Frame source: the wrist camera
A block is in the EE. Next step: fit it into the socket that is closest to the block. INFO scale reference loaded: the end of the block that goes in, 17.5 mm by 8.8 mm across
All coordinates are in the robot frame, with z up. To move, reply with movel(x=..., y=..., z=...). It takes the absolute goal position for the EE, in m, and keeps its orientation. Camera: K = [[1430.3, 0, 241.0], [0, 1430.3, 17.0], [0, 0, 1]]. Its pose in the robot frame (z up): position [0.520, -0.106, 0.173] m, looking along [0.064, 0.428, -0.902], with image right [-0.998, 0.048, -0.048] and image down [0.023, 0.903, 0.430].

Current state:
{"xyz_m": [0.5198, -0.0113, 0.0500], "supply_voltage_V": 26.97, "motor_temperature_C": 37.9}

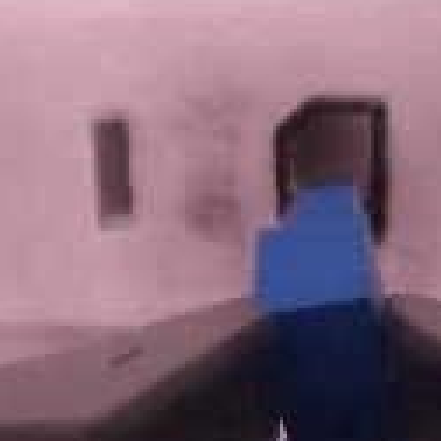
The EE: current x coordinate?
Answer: 0.5198 m
